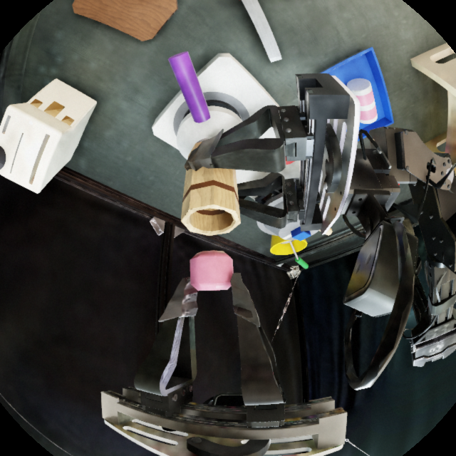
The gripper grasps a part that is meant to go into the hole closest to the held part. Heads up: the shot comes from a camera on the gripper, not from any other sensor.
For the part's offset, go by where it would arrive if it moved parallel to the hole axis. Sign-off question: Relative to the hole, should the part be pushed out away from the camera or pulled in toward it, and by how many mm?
Out away from the camera, 2.9 mm
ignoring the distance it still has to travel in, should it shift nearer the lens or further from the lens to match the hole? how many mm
further from the lens, 2.9 mm
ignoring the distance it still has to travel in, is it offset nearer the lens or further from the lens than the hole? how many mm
nearer the lens, 2.9 mm
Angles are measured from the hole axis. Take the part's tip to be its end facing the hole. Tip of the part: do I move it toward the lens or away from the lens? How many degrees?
Away from the lens, 11.5°
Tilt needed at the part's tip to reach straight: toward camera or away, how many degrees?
Away, 11.5°
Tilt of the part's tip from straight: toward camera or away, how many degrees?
Toward, 11.5°
